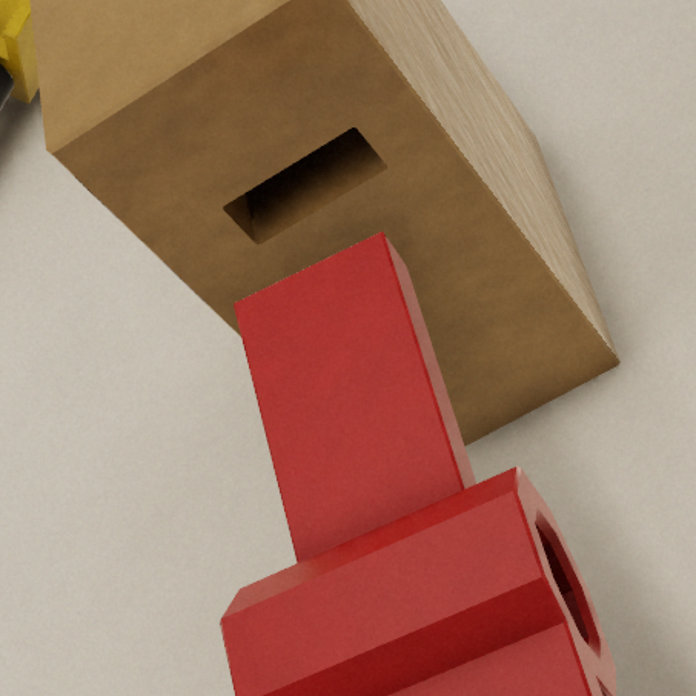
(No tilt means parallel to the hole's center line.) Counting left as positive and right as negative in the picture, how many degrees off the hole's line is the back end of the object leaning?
-1.9°
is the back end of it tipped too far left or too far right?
right
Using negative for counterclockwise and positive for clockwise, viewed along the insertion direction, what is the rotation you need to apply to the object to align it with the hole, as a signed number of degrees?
-6.1°
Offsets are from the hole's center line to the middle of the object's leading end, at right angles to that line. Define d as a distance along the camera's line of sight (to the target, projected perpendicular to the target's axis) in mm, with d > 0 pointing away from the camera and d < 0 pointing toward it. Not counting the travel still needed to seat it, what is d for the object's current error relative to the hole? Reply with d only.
-7
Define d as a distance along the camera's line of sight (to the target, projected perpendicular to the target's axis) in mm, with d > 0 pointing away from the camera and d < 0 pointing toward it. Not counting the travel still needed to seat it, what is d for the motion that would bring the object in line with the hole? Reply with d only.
7
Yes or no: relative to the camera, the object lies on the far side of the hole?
No
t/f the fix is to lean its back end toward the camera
true
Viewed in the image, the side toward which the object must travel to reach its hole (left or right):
Right
